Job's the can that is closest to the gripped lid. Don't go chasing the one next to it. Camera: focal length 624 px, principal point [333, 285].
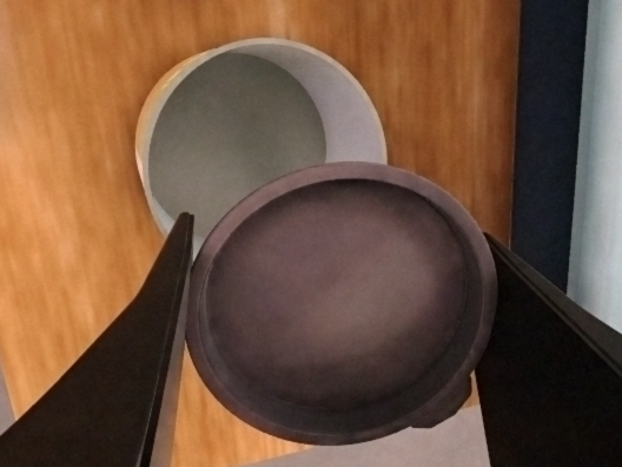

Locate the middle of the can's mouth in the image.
[272, 171]
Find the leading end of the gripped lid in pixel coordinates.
[338, 297]
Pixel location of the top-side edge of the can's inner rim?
[268, 42]
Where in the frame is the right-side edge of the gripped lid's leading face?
[465, 294]
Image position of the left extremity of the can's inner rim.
[147, 177]
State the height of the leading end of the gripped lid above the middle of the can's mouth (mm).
31.6
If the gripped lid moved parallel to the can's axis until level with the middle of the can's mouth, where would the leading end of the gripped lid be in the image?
[299, 260]
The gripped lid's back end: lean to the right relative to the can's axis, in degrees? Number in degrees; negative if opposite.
-11
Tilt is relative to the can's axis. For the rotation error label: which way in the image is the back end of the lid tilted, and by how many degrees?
Left, 11°
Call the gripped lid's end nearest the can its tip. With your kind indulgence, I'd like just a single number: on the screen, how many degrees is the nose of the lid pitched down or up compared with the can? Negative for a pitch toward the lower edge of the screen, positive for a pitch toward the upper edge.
+7°
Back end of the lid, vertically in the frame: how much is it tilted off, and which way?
7°, down
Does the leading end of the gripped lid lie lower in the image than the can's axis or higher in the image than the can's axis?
lower
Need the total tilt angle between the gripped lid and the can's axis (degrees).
13
